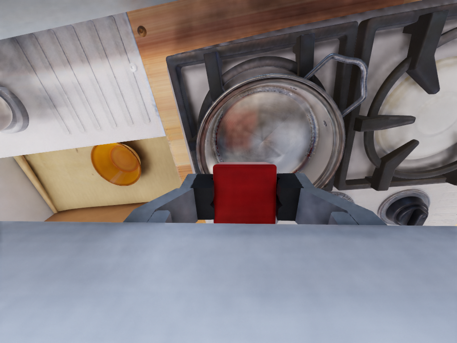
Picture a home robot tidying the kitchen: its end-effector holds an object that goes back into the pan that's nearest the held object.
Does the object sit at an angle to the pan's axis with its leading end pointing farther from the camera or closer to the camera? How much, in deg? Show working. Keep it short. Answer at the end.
If it were straight, the object would be seen about 33° from end-on
It's seen about 10° from end-on
Its rear end leans 33 - 10 = 23° closer to the camera, so its leading end points farther from the camera
=> farther, 23°
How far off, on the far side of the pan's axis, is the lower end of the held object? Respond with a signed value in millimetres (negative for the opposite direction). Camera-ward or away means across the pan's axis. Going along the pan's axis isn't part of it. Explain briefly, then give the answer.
Leading end at [243, 185], pan at [267, 156]
Gap along the axis ≈ 18.1 mm
Pushed straight in, it lands at [242, 171]
Its miss has a component of 11.0 px farther from the camera
Scale that way ≈ 1.28 px/mm
Offset = 11.0 / 1.28 = 8.6 mm
=> 8.6
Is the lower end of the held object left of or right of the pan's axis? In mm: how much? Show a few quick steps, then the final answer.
Leading end at [243, 185], pan at [267, 156]
Gap along the axis ≈ 18.1 mm
Pushed straight in, it lands at [242, 171]
Its miss has a component of 27.3 px left
Scale that way ≈ 1.44 px/mm
Offset = 27.3 / 1.44 = 19.0 mm
=> left, 19.0 mm
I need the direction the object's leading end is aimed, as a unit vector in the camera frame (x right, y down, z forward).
[0.06, -0.09, 0.99]
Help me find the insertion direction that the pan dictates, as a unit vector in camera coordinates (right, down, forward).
[0.06, -0.47, 0.88]
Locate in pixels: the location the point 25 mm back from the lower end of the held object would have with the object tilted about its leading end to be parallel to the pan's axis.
[243, 212]
